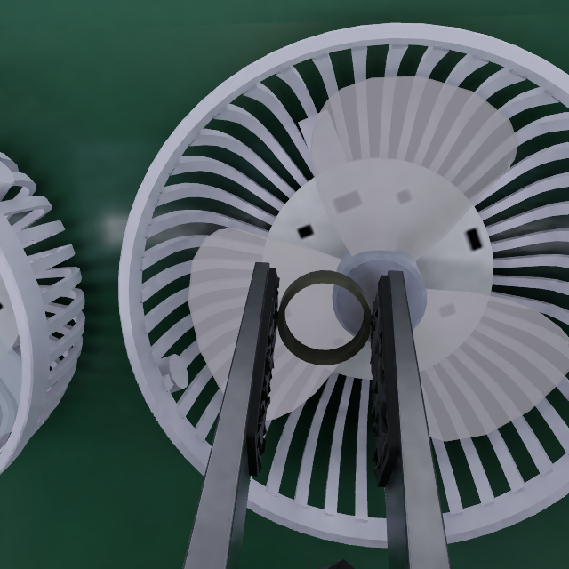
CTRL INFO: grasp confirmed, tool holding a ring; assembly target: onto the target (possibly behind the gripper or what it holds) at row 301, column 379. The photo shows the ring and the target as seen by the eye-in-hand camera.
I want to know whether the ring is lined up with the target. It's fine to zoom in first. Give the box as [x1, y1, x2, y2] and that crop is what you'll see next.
[130, 130, 460, 460]
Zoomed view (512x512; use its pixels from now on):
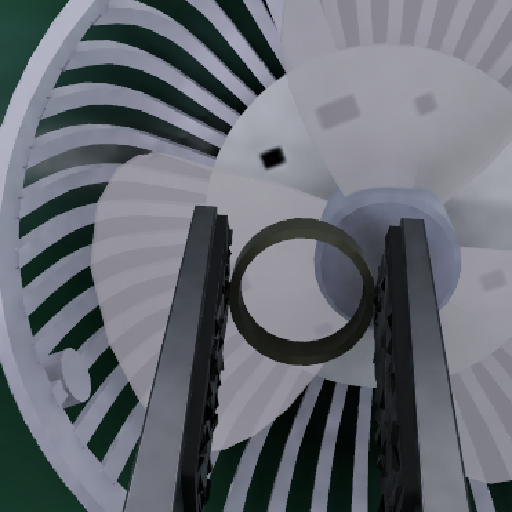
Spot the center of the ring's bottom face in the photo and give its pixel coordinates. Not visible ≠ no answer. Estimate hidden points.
(301, 285)
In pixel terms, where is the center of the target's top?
(387, 266)
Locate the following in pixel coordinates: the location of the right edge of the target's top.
(459, 269)
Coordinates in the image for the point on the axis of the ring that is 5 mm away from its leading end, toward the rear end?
(301, 294)
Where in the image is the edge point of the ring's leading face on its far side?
(299, 350)
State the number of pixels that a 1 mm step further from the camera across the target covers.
4.6
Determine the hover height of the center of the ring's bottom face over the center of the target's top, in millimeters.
6.7 mm
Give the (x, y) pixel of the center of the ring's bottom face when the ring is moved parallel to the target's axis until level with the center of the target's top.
(303, 275)
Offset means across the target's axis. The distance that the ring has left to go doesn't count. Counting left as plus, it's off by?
17.2 mm
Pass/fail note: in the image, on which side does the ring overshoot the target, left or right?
Left
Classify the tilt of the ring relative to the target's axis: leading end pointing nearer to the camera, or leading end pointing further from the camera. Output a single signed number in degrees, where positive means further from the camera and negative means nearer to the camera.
-1
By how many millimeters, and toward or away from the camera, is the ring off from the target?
2.8 mm away from the camera.
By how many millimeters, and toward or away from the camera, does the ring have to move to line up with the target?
2.8 mm toward the camera.
